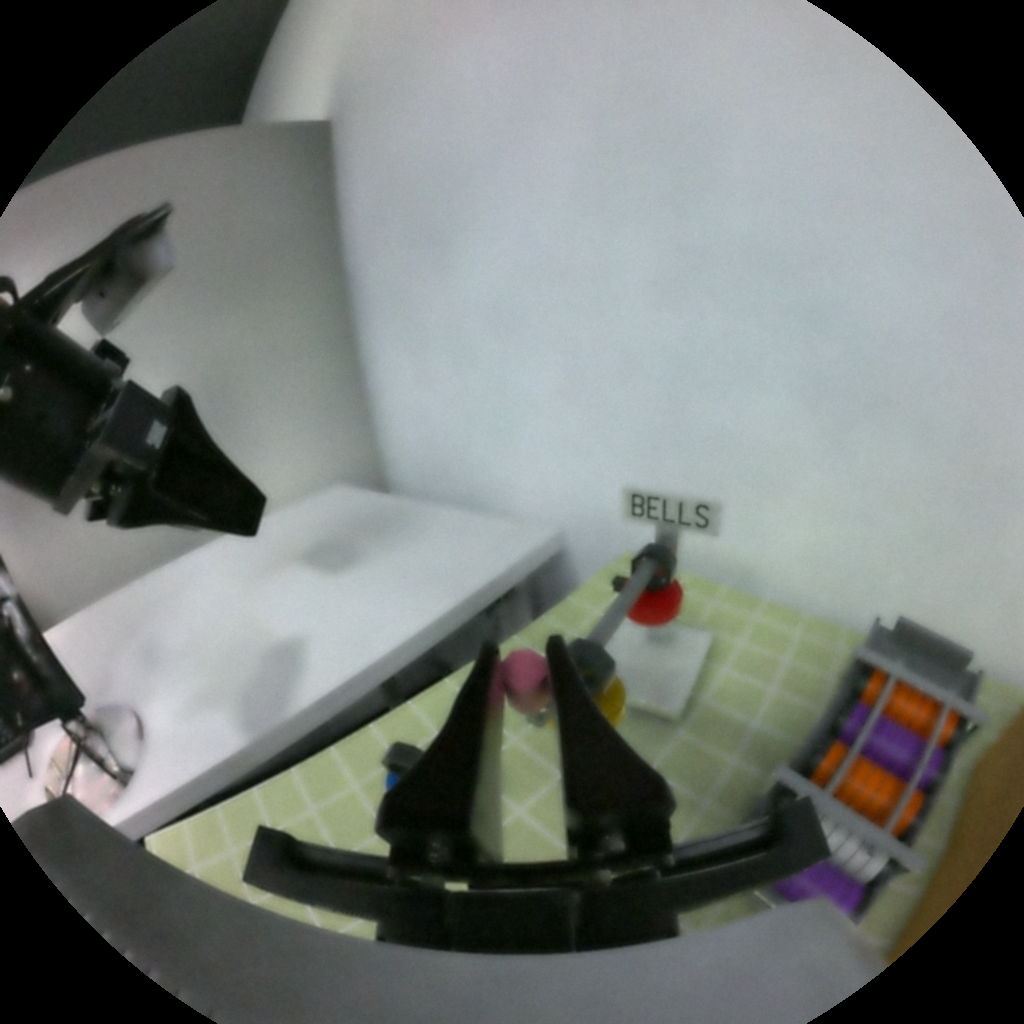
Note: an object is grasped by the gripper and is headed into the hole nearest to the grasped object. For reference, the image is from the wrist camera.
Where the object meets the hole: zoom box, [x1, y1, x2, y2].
[490, 670, 620, 800]
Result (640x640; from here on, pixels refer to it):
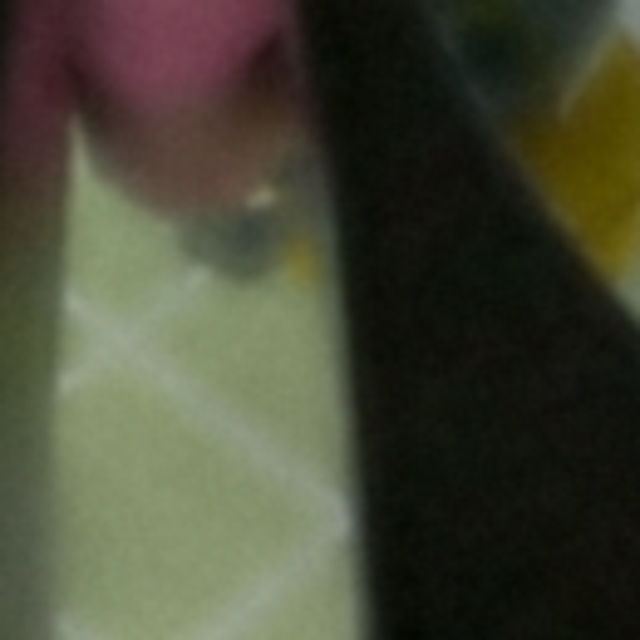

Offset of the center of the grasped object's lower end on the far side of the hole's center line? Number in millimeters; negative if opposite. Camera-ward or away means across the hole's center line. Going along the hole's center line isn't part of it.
-9

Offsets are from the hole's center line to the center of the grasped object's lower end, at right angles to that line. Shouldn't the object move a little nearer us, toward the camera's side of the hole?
No

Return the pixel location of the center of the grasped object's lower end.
(208, 245)

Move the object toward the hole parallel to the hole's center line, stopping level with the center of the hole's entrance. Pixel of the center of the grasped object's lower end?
(211, 263)

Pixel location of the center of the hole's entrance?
(256, 175)

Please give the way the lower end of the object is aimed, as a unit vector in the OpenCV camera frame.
[0.10, 0.77, 0.63]

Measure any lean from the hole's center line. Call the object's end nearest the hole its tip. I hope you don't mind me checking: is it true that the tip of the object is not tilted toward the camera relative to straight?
Yes

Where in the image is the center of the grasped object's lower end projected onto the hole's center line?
(253, 157)

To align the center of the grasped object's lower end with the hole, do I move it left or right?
right

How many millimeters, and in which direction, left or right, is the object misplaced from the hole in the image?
5 mm, left
